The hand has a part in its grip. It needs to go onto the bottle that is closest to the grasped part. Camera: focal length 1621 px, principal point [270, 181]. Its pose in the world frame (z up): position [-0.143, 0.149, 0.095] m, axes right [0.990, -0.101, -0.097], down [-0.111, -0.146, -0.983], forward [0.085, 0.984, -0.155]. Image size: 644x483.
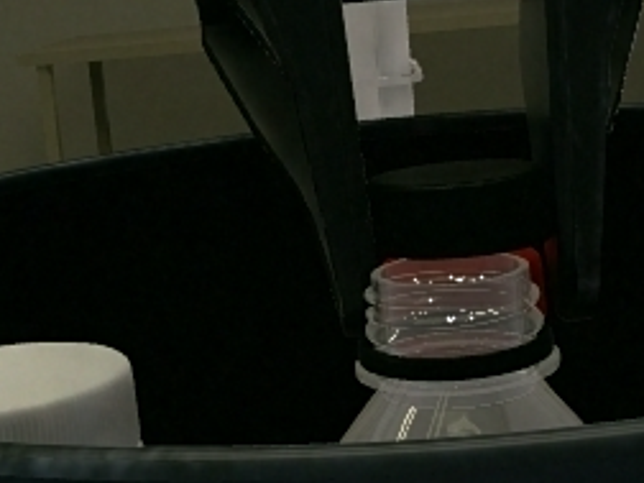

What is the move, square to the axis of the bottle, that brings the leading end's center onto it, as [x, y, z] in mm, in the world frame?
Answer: [-4.7, -11.6, 0.0]
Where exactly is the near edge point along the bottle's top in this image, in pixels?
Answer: [450, 285]
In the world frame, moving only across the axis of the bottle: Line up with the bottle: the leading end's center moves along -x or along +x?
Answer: -x
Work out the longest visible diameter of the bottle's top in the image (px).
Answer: 160
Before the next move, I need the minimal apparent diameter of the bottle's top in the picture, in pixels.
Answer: 35
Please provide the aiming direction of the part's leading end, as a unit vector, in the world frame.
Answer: [0.00, -0.03, -1.00]
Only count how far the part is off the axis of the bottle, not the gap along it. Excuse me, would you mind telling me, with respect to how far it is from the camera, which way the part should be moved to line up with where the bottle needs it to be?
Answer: Nearer the camera
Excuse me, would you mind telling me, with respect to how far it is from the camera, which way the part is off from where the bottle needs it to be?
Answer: Too far from the camera
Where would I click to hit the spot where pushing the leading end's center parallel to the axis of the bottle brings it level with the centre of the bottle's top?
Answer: [462, 250]
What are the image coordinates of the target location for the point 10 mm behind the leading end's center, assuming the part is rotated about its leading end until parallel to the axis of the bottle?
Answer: [456, 181]
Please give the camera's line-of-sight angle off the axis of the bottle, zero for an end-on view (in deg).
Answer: 77
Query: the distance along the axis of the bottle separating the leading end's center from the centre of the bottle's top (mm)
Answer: 1.5
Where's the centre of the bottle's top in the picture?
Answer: [449, 267]
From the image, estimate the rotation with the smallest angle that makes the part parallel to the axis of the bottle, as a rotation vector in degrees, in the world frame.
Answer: [2, 0, 0]
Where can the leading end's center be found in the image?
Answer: [461, 241]
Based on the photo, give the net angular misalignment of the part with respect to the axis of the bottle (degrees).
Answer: 2
